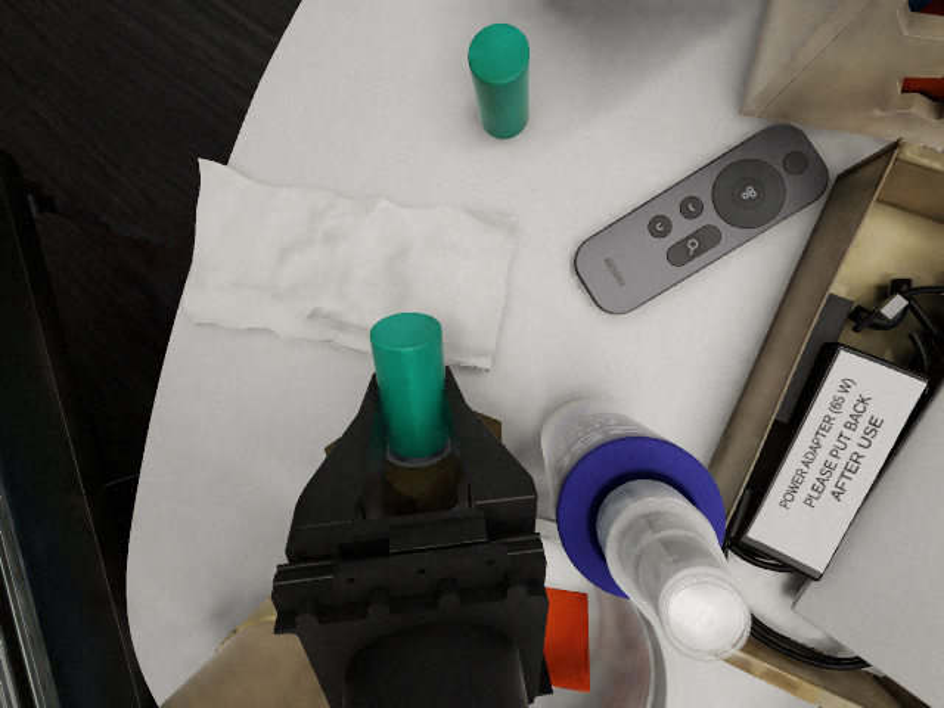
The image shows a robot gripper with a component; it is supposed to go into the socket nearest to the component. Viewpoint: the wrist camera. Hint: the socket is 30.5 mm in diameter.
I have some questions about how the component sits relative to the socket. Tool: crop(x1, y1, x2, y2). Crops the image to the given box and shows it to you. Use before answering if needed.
crop(300, 290, 520, 510)
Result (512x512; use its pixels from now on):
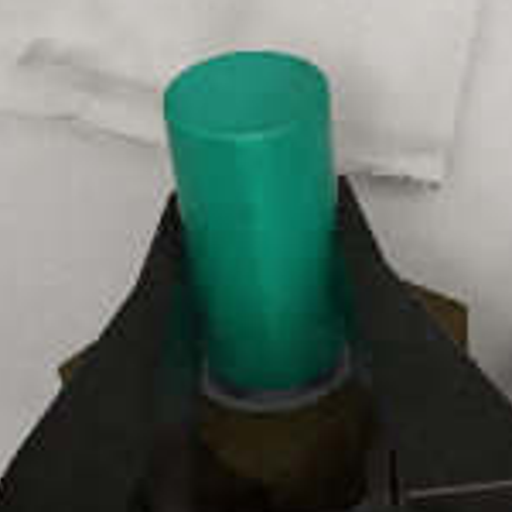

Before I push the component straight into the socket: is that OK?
Not yet. Tilt the component's tail end 5° farther from the camera, pivoting on its leading end. Then push it straight in.
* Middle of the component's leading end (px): (275, 339)
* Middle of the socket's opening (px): (276, 352)
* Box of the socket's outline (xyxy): [203, 307, 348, 402]
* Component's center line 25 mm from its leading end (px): (263, 244)
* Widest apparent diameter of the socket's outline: 147 px
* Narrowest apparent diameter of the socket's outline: 92 px
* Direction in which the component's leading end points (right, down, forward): [0.03, 0.83, 0.56]
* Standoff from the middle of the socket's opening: 4 mm
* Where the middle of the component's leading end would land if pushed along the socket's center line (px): (277, 353)
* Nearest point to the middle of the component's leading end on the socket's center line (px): (274, 338)
